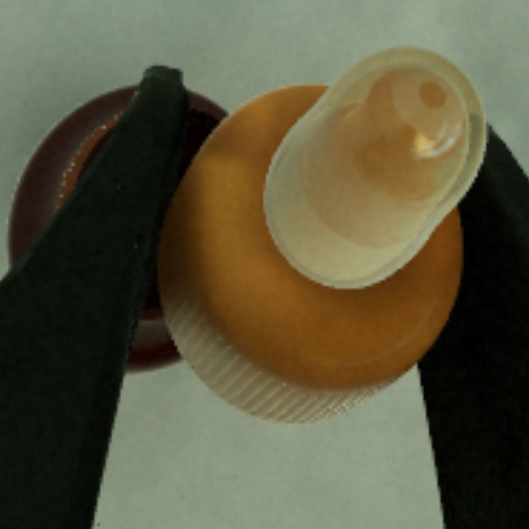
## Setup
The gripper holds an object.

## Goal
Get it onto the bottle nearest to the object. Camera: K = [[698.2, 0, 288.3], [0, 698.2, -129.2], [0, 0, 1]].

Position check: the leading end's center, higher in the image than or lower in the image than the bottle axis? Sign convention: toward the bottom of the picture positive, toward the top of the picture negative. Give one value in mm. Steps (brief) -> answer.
Leading end at (290, 258), bottle at (167, 200)
Gap along the axis ≈ 7.6 mm
Pushed straight on, it lands at (277, 258)
Its miss has a component of 56.9 px toward the bottom of the picture
Scale that way ≈ 8.43 px/mm
Offset = 56.9 / 8.43 = 6.7 mm
Answer: 6.7

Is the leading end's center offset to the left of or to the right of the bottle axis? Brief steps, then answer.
Leading end at (290, 258), bottle at (167, 200)
Gap along the axis ≈ 7.6 mm
Pushed straight on, it lands at (277, 258)
Its miss has a component of 113.1 px to the right
Scale that way ≈ 7.45 px/mm
Offset = 113.1 / 7.45 = 15.2 mm
Answer: right

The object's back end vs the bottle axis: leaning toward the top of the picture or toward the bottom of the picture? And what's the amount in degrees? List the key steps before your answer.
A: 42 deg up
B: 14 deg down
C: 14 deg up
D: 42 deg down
Leading end at (290, 258)
30 mm back along its center line: (356, 166)
If it were straight, that would be at (369, 255)
The difference has a component of 90.1 px toward the top of the picture
At about 12.29 px/mm, that's 90.1 / 12.29 = 7.3 mm
Its back end leans asin(7.3 / 30) = 14° that way, so its leading end points toward the bottom of the picture
Answer: C
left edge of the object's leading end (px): (157, 258)
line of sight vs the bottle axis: 6 deg
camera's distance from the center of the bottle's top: 10.4 cm
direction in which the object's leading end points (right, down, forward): [-0.20, 0.68, 0.71]
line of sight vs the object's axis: 19 deg
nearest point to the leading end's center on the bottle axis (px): (171, 195)
